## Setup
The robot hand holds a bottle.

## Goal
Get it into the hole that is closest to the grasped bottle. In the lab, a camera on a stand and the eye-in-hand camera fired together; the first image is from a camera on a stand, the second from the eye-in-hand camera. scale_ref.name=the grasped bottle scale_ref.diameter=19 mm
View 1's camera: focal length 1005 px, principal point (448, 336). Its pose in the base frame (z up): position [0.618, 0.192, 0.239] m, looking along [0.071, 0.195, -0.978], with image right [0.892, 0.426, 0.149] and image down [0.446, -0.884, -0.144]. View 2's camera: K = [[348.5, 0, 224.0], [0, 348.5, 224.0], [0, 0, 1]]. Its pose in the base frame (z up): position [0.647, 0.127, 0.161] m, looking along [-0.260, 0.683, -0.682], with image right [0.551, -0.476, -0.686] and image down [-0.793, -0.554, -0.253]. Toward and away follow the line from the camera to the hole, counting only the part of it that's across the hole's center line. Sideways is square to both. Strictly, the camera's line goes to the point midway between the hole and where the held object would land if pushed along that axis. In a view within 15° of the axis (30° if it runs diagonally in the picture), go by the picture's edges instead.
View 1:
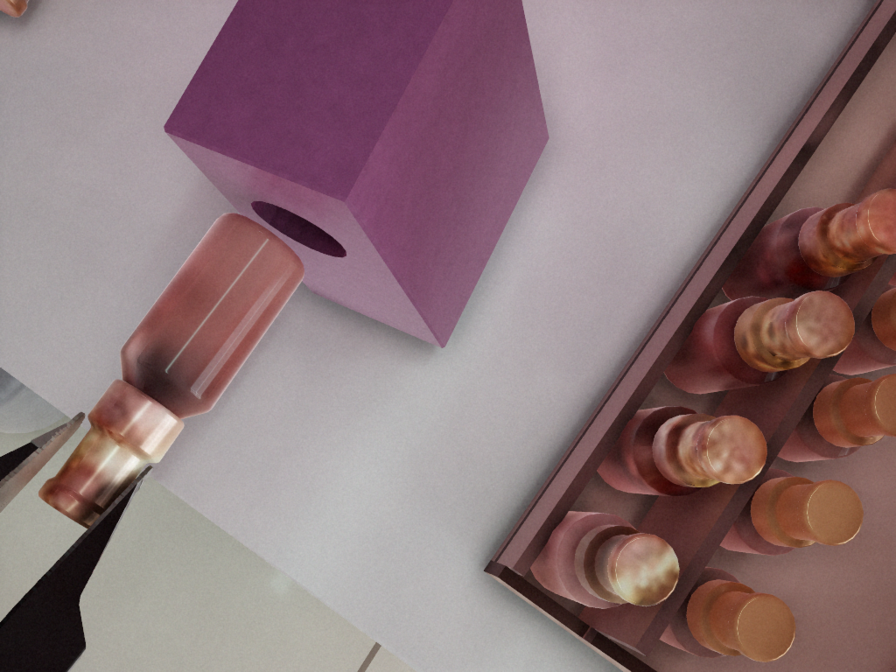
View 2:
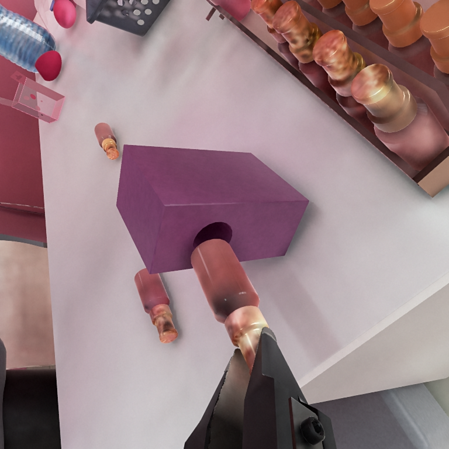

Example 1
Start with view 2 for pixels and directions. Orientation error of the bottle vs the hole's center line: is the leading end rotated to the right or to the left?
Right
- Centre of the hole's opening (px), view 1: (299, 230)
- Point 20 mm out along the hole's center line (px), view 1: (248, 323)
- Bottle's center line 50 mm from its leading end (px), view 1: (99, 470)
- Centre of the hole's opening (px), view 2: (213, 239)
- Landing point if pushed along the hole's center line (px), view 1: (279, 216)
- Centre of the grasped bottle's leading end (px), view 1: (266, 240)
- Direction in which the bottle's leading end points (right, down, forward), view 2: [-0.36, -0.63, 0.68]
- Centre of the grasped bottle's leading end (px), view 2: (209, 252)
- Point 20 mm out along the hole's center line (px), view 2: (234, 268)
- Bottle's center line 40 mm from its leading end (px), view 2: (246, 327)
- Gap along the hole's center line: 5.1 mm
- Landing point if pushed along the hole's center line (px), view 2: (204, 245)
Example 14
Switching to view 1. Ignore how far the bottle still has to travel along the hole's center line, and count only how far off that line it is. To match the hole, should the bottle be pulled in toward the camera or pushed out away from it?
Pushed out
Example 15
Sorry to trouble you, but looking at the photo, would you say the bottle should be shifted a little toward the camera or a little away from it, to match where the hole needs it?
away
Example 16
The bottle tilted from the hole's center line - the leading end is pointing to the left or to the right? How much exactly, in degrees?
Right, 6.7°
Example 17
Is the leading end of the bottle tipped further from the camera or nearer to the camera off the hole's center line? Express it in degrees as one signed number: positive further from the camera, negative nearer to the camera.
+2.4
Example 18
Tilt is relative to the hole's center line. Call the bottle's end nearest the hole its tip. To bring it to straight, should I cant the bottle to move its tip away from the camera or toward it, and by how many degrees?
Tip toward the camera, 2.4°
